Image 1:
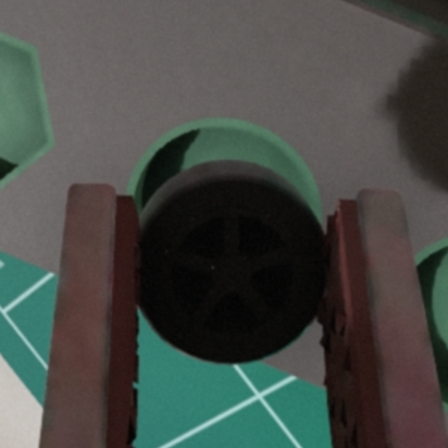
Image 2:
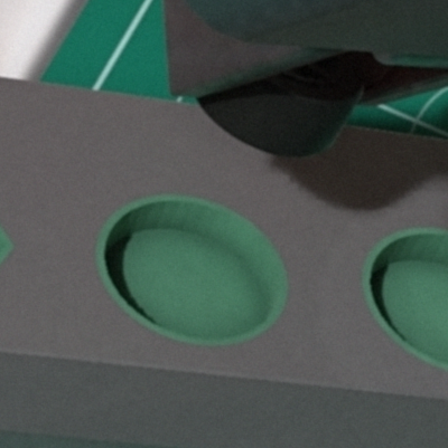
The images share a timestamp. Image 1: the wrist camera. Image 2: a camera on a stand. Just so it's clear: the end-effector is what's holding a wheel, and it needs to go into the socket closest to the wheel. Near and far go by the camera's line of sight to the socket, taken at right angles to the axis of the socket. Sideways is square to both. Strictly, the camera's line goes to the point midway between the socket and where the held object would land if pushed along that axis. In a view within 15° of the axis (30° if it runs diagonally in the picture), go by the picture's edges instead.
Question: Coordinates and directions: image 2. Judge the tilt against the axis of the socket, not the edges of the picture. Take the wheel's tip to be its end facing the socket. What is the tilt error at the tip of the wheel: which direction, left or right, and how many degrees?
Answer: Left, 6°

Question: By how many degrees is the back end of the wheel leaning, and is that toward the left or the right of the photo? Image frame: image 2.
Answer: 6°, toward the right.

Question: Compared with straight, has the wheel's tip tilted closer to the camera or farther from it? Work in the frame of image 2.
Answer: Closer to the camera.

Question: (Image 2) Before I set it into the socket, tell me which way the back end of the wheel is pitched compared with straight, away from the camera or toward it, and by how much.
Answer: Away from the camera by 10°

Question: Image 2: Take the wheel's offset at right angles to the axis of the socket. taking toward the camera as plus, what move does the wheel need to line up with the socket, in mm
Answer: +7 mm

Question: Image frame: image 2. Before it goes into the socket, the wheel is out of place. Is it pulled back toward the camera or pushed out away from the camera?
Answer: Pushed out

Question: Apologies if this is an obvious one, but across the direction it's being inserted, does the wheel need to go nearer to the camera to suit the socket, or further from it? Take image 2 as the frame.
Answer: nearer
